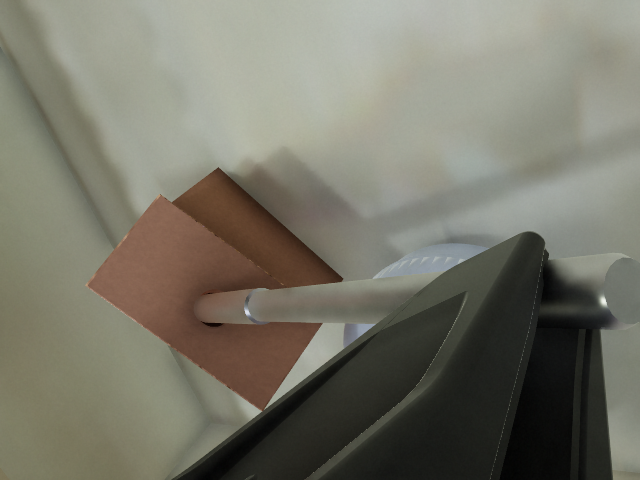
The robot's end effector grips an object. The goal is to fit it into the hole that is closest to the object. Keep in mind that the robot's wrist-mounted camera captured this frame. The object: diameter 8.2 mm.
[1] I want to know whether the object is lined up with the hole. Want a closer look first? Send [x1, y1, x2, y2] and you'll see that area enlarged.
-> [150, 260, 250, 360]
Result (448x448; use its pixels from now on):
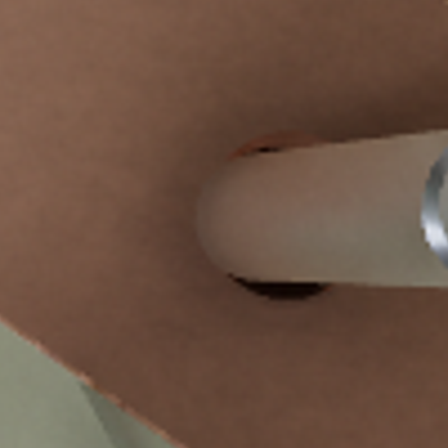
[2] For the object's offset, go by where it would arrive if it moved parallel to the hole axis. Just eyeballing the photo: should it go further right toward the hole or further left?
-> It should go further right.
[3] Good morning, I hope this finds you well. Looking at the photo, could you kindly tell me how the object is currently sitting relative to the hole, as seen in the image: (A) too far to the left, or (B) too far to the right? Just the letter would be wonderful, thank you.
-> A
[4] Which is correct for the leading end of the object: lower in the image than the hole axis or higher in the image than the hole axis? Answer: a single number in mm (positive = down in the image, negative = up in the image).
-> 0.2
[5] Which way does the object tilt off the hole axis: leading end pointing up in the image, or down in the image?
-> Up
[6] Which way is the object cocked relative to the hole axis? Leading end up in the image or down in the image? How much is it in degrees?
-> 3° up
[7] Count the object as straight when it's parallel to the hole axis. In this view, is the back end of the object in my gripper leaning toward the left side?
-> No
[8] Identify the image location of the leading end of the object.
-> (257, 217)
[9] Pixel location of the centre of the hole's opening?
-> (289, 215)
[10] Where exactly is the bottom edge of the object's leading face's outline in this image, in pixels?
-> (254, 280)
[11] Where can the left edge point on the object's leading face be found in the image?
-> (194, 216)
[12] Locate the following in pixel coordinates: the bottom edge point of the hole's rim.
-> (287, 300)
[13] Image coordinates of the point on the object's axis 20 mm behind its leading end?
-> (340, 213)
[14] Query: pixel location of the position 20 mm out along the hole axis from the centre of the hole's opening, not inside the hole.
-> (310, 194)
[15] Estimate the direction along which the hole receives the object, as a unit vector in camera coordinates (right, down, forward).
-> [-0.22, 0.16, 0.96]
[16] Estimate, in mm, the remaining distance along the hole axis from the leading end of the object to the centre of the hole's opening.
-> Can't tell exactly when looking along the axis: about 0 to 17 mm. A side view would help.
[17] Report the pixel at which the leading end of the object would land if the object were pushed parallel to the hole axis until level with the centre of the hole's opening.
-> (256, 218)
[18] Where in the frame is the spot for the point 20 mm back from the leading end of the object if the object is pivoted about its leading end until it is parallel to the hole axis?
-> (275, 196)
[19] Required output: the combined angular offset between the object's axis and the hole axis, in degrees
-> 11
